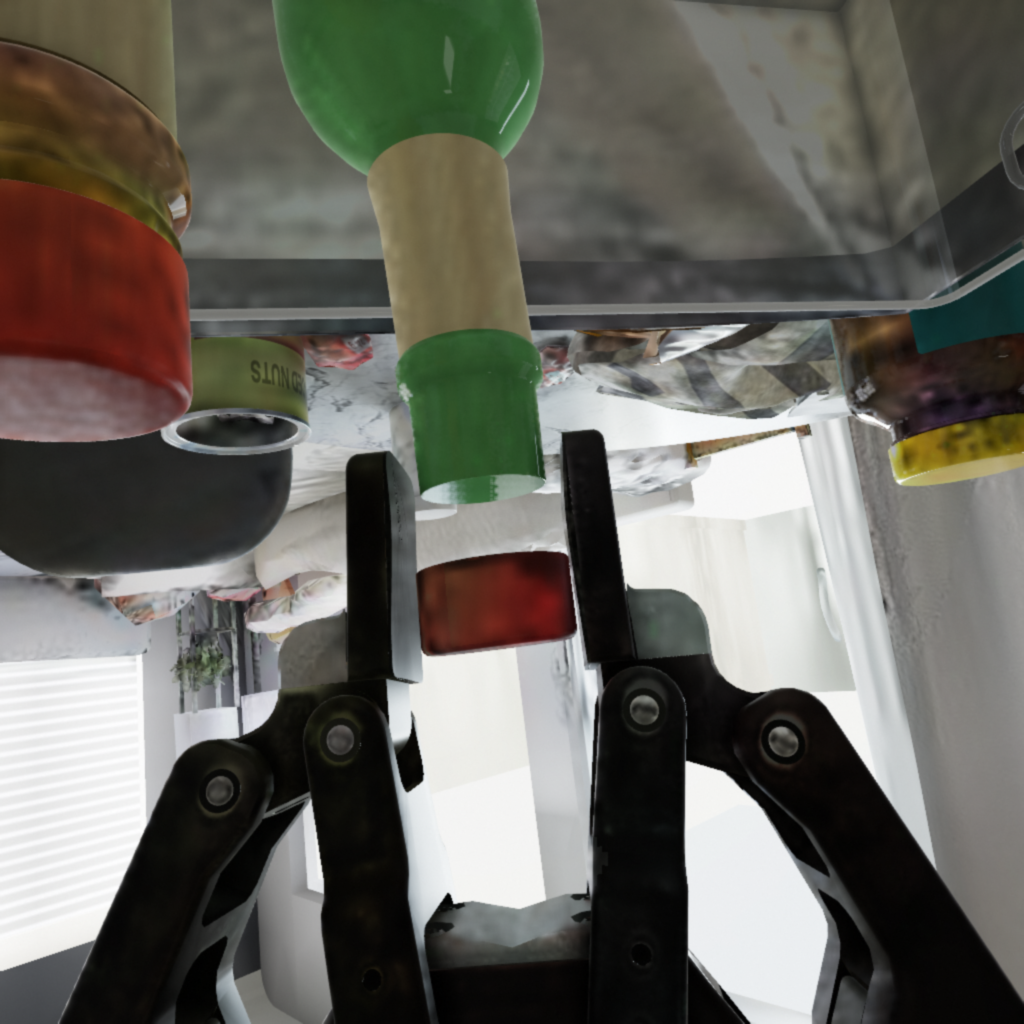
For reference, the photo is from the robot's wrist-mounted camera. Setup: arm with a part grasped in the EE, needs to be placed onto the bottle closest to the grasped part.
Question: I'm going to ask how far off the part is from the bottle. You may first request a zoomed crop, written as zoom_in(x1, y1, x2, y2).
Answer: zoom_in(370, 410, 630, 670)
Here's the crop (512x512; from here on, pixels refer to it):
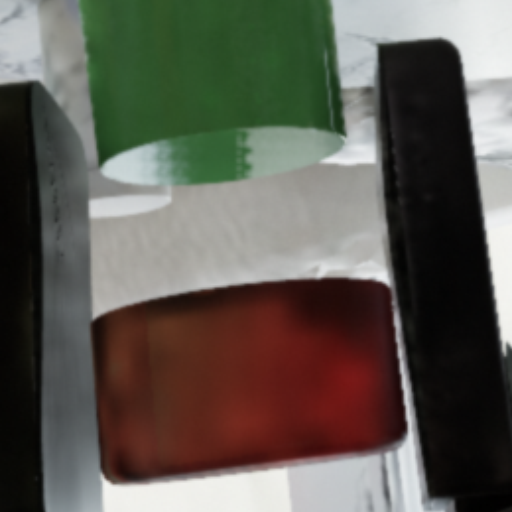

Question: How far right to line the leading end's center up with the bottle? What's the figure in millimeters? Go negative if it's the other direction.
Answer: 0.0

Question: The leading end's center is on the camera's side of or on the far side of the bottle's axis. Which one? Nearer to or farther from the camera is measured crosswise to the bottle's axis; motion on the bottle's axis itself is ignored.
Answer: Camera's side

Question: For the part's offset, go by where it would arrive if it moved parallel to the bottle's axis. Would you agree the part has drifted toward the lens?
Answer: Yes

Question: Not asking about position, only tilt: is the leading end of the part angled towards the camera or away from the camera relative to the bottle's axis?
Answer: Away

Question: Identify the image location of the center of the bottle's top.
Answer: (224, 158)

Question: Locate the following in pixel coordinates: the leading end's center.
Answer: (240, 306)

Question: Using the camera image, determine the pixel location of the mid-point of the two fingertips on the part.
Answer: (214, 96)

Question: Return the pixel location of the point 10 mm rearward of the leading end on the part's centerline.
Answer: (255, 430)

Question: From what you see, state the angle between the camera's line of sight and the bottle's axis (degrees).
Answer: 77.7°

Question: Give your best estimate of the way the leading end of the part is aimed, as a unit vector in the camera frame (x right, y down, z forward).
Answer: [-0.12, -0.97, 0.21]

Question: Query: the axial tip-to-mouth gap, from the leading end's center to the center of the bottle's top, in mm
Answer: 13.2 mm

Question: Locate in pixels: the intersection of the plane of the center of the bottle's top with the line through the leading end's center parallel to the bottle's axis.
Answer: (222, 148)

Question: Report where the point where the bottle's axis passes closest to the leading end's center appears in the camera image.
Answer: (241, 311)
